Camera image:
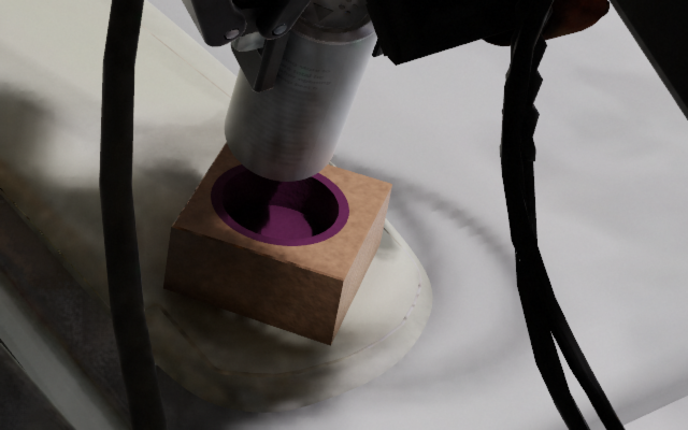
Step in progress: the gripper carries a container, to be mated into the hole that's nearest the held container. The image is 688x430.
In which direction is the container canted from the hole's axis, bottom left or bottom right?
left

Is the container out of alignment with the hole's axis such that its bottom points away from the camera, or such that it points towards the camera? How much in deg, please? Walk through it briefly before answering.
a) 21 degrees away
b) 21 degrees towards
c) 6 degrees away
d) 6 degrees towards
If it were straight, the container would be seen about 55° from end-on
It's seen about 34° from end-on
Its rear end leans 55 - 34 = 21° towards the camera, so its bottom points away from the camera
Final answer: a

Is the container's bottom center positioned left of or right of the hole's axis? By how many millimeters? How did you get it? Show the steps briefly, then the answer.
Bottom at (280, 133), hole at (280, 202)
Gap along the axis ≈ 27.1 mm
Pushed straight in, it lands at (270, 192)
Its miss has a component of 11.0 px left
Scale that way ≈ 2.73 px/mm
Offset = 11.0 / 2.73 = 4.0 mm
Final answer: left, 4.0 mm

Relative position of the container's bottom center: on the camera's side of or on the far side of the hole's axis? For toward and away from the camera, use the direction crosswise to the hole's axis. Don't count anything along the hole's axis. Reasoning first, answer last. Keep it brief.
Bottom at (280, 133), hole at (280, 202)
Gap along the axis ≈ 27.1 mm
Pushed straight in, it lands at (270, 192)
Its miss has a component of 7.7 px away from the camera
Scale that way ≈ 1.61 px/mm
Offset = 7.7 / 1.61 = 4.8 mm
Final answer: far side
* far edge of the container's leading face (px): (290, 87)
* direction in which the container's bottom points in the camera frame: [-0.20, 0.50, 0.84]
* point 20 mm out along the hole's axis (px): (287, 158)
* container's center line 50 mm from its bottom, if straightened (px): (300, 15)
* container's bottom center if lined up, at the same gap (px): (290, 142)
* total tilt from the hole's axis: 22 degrees
